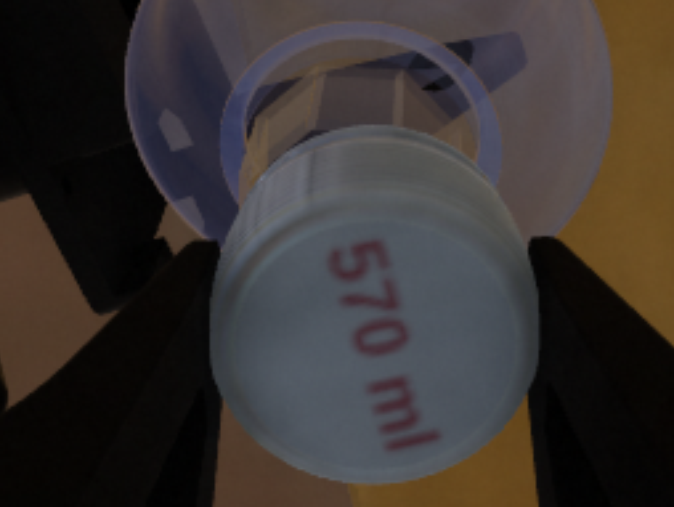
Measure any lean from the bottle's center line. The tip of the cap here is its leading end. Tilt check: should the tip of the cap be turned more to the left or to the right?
right

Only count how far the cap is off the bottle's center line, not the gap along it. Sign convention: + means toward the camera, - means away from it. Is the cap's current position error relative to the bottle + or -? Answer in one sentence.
The error is -.

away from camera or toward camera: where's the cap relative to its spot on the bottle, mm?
away from camera, 1 mm

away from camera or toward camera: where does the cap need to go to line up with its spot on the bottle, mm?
toward camera, 1 mm

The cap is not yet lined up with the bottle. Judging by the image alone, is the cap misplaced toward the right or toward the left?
Toward the right

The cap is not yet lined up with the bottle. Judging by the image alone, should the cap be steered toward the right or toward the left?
Toward the left

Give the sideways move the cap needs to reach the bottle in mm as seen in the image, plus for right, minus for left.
-3 mm

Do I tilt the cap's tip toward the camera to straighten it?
Yes.
